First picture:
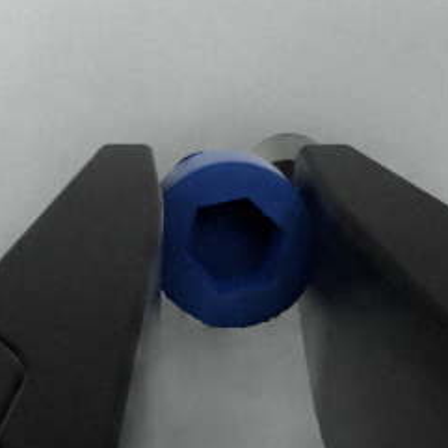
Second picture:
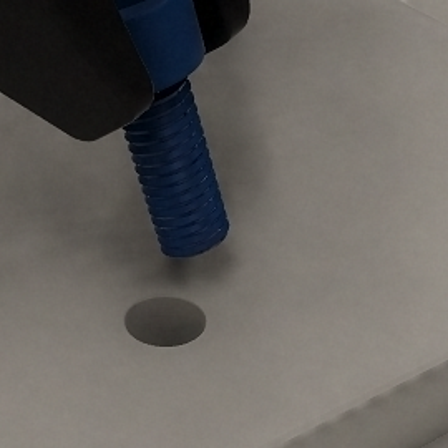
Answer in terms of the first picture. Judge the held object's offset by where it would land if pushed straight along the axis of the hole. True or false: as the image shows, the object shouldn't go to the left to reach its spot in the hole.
True
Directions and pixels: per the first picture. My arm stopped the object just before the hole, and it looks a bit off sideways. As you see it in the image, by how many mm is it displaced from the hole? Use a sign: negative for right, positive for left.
+8.0 mm
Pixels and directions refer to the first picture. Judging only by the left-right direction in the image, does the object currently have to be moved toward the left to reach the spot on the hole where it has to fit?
No
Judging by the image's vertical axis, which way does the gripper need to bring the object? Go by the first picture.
Up
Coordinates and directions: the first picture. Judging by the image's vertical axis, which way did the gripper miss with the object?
Down
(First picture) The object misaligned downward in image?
Yes
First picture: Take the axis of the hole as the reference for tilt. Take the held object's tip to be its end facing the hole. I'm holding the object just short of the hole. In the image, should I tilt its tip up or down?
Down
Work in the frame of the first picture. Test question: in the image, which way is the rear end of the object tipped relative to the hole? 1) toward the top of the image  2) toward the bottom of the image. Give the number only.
2
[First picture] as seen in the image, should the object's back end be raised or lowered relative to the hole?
it should be raised.
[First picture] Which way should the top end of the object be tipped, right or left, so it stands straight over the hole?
It should be tipped left.
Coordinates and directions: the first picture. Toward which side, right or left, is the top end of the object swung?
right
